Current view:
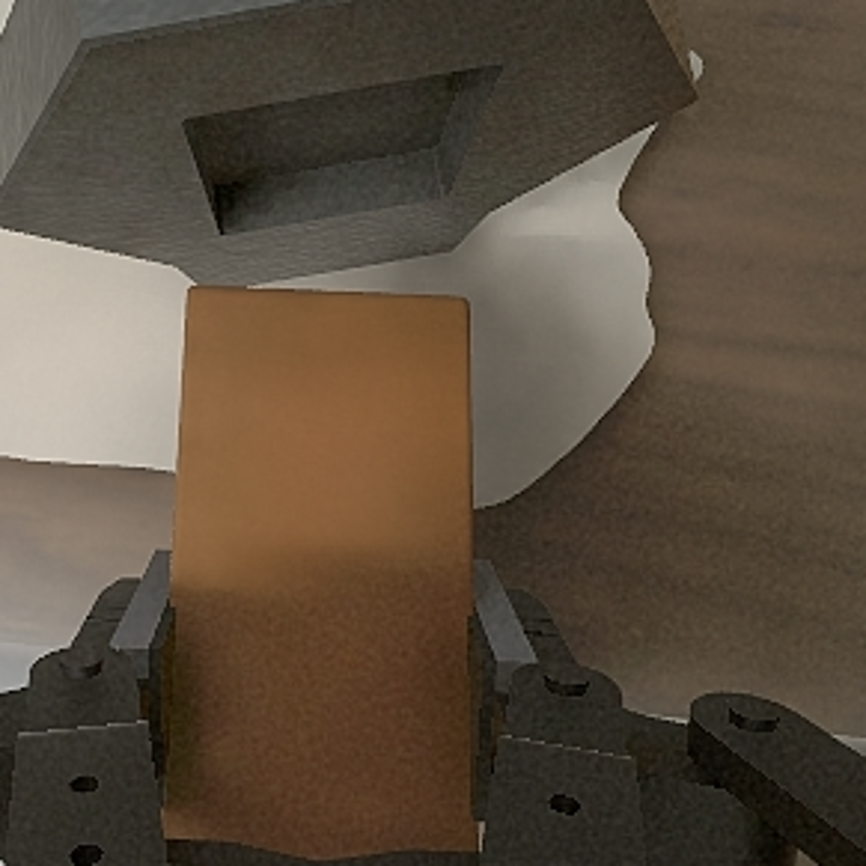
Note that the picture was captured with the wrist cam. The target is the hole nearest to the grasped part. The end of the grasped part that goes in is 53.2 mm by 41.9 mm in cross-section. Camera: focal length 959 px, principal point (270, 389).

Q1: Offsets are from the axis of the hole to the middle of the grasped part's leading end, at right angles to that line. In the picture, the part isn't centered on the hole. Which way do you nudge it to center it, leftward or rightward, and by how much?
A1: Rightward, 6.9 mm
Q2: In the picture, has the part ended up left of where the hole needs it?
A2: Yes
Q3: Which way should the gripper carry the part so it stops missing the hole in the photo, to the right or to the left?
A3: It should carry it to the right.
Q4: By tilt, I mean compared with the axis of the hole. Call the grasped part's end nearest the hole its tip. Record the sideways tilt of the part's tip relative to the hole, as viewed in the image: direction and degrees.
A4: Right, 12°
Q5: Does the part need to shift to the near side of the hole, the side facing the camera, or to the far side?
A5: near
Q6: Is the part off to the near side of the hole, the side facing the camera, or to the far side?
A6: far
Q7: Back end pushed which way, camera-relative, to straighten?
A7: Away from the camera.
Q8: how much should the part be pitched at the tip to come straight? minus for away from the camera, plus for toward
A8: +7°
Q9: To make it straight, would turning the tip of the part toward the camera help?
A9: Yes
